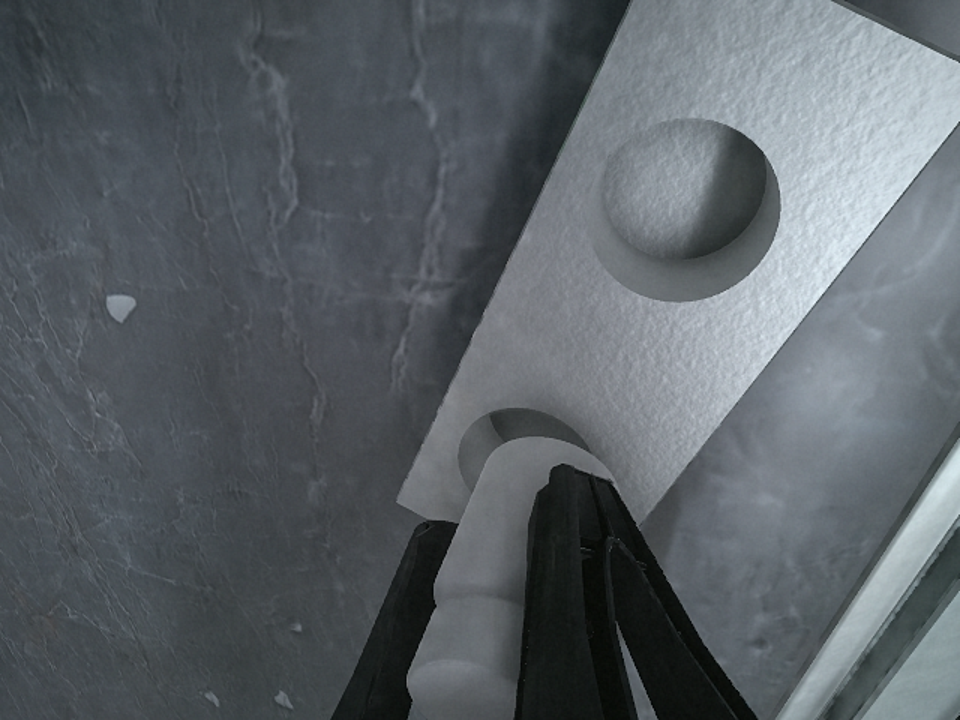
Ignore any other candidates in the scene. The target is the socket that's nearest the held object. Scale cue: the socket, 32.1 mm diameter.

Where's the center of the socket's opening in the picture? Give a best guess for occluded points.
(525,469)
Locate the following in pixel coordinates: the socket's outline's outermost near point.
(544,412)
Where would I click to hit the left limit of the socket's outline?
(459,445)
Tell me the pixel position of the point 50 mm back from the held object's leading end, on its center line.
(483,708)
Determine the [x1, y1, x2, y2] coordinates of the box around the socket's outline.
[458, 407, 597, 526]
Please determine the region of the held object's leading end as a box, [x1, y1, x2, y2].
[488, 432, 618, 529]
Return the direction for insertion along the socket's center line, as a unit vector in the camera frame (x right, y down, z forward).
[0.28, -0.44, 0.85]
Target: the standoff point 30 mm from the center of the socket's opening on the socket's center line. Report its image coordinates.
(490,563)
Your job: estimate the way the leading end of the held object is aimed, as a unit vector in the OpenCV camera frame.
[0.30, -0.56, 0.77]
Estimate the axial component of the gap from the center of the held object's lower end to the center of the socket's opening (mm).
5 mm
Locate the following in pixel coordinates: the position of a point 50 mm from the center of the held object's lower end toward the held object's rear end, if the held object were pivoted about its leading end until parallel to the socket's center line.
(490,683)
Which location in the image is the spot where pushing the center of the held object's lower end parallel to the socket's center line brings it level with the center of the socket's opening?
(555,471)
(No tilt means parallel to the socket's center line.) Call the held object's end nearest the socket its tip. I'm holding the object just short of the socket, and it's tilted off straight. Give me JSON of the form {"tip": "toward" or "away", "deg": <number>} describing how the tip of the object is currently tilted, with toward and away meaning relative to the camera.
{"tip": "toward", "deg": 8.3}
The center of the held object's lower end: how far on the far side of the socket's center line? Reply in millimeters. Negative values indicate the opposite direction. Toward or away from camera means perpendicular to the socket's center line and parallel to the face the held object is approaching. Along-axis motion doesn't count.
-2
